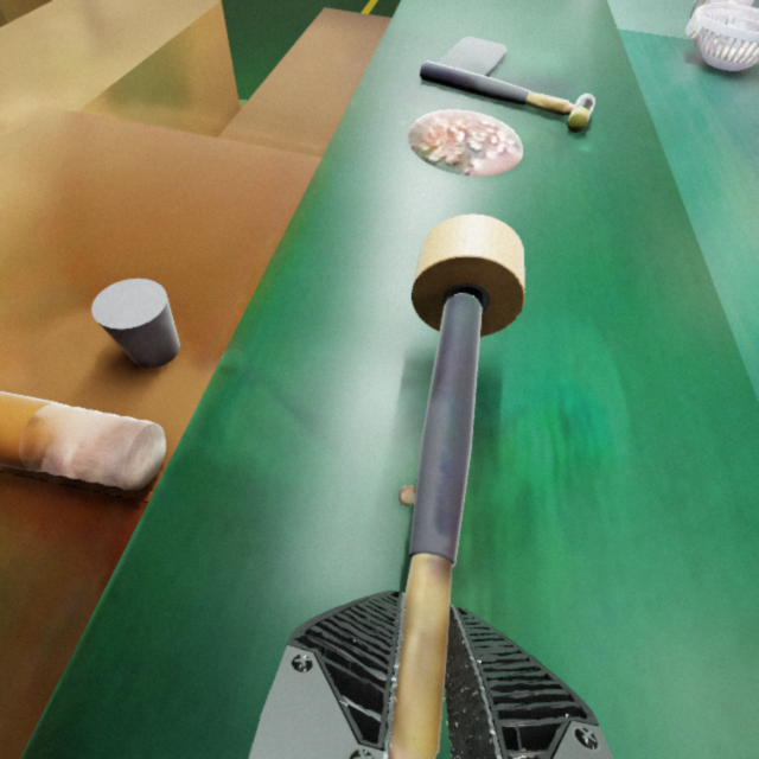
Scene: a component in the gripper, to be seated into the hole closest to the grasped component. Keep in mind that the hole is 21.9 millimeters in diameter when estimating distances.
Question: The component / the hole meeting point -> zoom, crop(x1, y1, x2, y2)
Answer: crop(380, 260, 590, 470)
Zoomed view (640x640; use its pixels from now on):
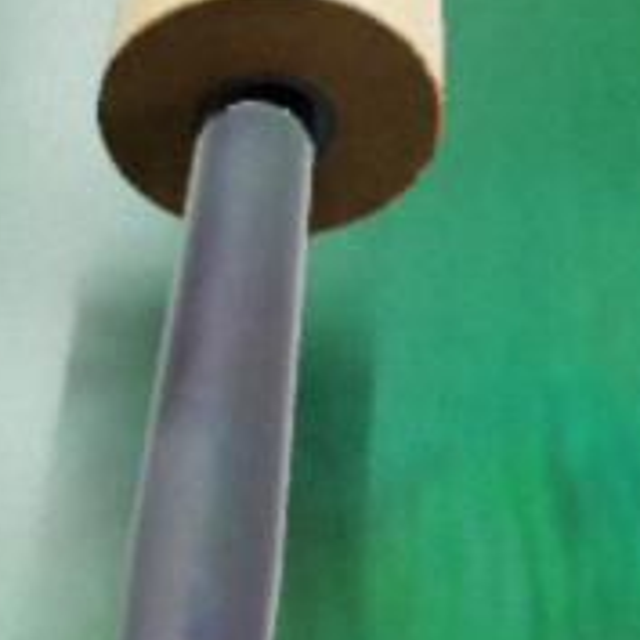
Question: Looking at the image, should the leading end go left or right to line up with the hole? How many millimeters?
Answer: Right, 1.5 mm
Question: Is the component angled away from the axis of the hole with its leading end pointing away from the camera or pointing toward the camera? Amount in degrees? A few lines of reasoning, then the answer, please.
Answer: If it were straight, the component would be seen about 44° from end-on
It's seen about 37° from end-on
Its tail end leans 44 - 37 = 7° toward the camera, so its leading end points away from the camera
Answer: Away, 7 degrees
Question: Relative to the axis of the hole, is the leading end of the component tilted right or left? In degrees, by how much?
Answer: Right, 1 degree
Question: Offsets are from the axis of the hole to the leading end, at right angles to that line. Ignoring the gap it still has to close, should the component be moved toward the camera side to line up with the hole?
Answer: No
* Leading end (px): (255, 139)
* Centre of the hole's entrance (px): (264, 126)
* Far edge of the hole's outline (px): (260, 167)
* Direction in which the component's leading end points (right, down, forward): [0.20, -0.72, 0.66]
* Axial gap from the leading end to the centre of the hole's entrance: 7.6 mm
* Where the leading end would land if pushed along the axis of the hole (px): (258, 111)
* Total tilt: 7 degrees
